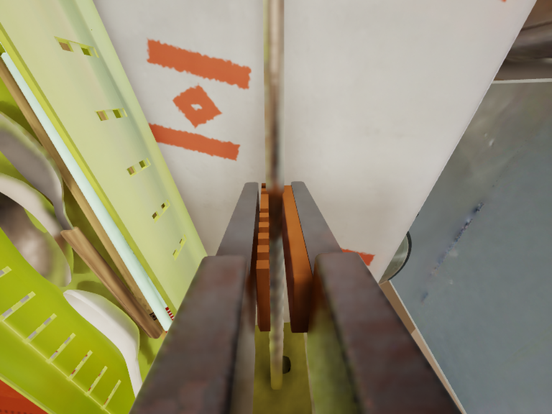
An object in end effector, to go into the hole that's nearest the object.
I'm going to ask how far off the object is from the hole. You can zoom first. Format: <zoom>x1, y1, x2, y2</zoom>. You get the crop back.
<zoom>230, 304, 340, 414</zoom>
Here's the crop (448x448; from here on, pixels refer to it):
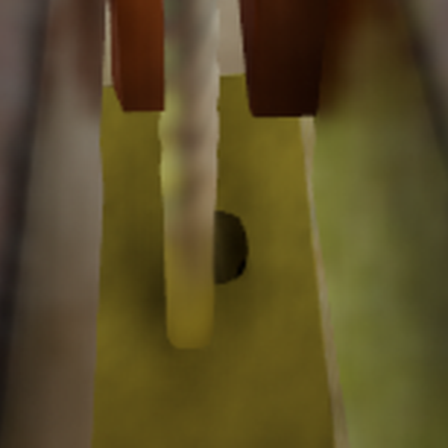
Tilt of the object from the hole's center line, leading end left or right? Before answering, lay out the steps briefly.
Leading end at (190, 325)
30 mm back along its center line: (189, 149)
If it were straight, that would be at (124, 295)
The difference has a component of 55.2 px right
At about 10.46 px/mm, that's 55.2 / 10.46 = 5.3 mm
Its tail end leans asin(5.3 / 30) = 10° that way, so its leading end points left
So: Left
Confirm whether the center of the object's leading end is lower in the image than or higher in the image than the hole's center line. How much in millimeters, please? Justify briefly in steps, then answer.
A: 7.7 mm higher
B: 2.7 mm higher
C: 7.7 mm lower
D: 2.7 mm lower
Leading end at (190, 325), hole at (218, 247)
Gap along the axis ≈ 3.3 mm
Pushed straight in, it lands at (195, 328)
Its miss has a component of 80.8 px down in the image
Scale that way ≈ 10.56 px/mm
Offset = 80.8 / 10.56 = 7.7 mm
So: C
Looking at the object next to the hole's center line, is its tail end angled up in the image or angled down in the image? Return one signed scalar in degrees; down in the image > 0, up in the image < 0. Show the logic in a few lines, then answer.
Leading end at (190, 325)
30 mm back along its center line: (189, 149)
If it were straight, that would be at (124, 295)
The difference has a component of 149.2 px up in the image
At about 12.72 px/mm, that's 149.2 / 12.72 = 11.7 mm
Its tail end leans asin(11.7 / 30) = 23° that way, so its leading end points down in the image
So: -23
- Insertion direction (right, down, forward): [0.20, 0.66, 0.73]
